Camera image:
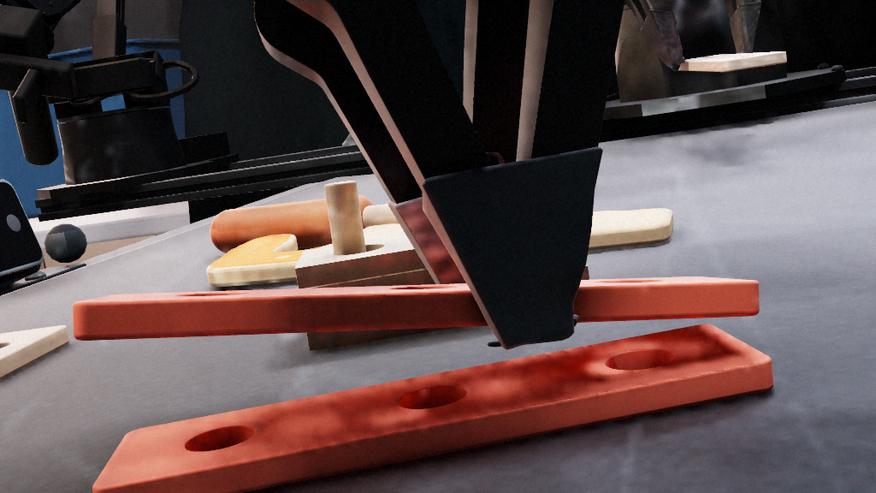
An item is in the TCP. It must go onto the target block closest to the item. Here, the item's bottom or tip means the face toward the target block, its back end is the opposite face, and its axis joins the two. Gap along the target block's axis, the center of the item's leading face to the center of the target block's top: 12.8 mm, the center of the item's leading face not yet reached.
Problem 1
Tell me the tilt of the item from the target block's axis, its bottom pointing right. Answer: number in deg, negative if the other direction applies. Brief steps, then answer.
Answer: Bottom at (423, 321)
10 mm back along its center line: (422, 263)
If it were straight, that would be at (414, 264)
The difference has a component of 8.0 px right
At about 5.89 px/mm, that's 8.0 / 5.89 = 1.4 mm
Its back end leans asin(1.4 / 10) = 8° that way, so its bottom points left
=> -8
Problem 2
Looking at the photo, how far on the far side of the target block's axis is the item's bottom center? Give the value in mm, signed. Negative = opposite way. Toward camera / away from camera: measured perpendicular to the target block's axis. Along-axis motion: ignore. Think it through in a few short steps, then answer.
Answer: Bottom at (423, 321), target block at (433, 397)
Gap along the axis ≈ 12.8 mm
Pushed straight on, it lands at (435, 393)
Its miss has a component of 2.9 px away from the camera
Scale that way ≈ 1.7 px/mm
Offset = 2.9 / 1.7 = 1.7 mm
=> 1.7
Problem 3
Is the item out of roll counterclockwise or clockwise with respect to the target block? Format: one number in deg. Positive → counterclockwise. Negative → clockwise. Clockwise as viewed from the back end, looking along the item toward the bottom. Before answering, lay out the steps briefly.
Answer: Across its bottom, its midline runs from (92, 333) to (731, 311)
Matched to the target block, that would run from (93, 333) to (733, 311)
So it's rolled about 1° counterclockwise
=> 1
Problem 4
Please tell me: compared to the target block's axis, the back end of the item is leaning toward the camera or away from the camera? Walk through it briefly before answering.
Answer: If it were straight, the item would be seen about 77° from end-on
It's seen about 86° from end-on
Its back end leans 86 - 77 = 9° away from the camera, so its bottom points toward the camera
=> Away
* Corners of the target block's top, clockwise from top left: (125, 430), (708, 321), (779, 359), (87, 491)
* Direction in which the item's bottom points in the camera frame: [0.03, 1.00, 0.00]
